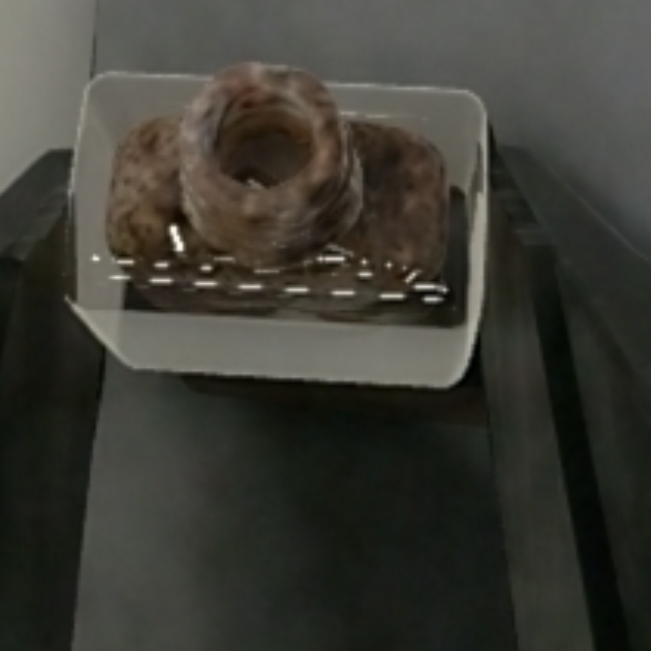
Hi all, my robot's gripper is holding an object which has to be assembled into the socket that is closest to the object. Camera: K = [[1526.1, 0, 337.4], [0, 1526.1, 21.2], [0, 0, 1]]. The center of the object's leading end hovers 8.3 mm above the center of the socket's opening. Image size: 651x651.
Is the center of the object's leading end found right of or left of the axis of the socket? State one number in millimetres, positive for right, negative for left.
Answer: -6.9
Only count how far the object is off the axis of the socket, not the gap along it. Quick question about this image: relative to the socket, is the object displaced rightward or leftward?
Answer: It's displaced leftward.
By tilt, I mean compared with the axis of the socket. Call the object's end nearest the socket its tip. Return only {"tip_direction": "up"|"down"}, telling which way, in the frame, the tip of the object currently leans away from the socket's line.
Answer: {"tip_direction": "down"}
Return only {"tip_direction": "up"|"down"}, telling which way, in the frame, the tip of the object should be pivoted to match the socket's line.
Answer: {"tip_direction": "up"}
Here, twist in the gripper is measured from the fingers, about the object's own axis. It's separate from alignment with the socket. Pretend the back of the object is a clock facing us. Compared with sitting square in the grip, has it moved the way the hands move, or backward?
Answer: It has moved the way the hands move, 5°.
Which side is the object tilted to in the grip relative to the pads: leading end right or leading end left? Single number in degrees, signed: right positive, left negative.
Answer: +1
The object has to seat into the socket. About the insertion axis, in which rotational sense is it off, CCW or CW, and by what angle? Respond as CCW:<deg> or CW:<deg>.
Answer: CCW:3
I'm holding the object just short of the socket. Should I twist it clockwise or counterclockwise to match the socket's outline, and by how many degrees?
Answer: Clockwise, 3 degrees.
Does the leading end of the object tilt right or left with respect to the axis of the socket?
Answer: Left
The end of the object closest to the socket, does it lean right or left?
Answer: It leans left.
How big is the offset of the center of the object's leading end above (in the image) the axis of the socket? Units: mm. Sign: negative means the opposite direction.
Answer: +2.7
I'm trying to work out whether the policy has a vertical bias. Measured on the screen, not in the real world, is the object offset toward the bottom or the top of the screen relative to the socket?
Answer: Top
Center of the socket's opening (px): (375, 293)
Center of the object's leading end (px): (297, 279)
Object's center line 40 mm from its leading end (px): (267, 158)
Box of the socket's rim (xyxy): [195, 169, 561, 421]
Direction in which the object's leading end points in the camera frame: [0.03, 0.38, 0.92]
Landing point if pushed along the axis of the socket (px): (310, 266)
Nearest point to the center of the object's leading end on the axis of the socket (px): (365, 308)
